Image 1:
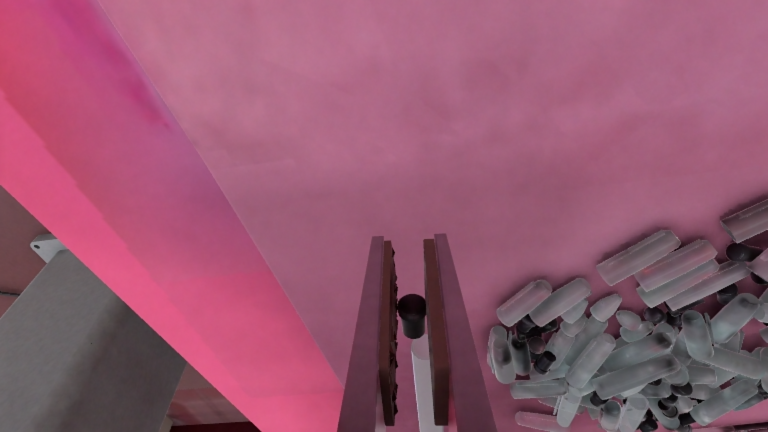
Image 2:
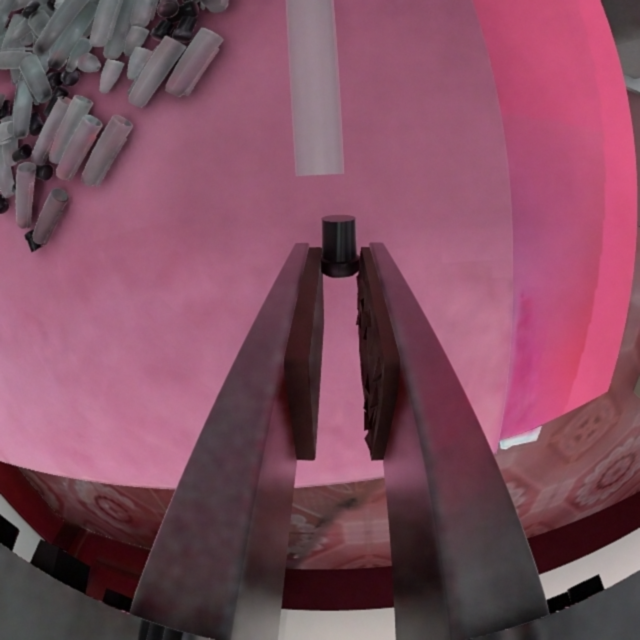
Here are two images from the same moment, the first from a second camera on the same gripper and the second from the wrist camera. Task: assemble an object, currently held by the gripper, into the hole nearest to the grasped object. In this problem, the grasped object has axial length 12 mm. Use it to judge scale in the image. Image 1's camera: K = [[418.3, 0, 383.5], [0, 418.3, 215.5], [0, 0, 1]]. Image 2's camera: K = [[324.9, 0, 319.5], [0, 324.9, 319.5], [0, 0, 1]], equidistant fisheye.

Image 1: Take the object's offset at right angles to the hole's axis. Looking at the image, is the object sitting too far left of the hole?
Yes
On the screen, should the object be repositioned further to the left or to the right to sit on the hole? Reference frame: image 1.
It should be repositioned further to the right.
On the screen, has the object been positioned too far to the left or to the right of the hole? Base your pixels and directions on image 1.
It has been positioned too far to the left.
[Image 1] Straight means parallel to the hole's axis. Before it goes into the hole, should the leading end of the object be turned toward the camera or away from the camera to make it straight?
away
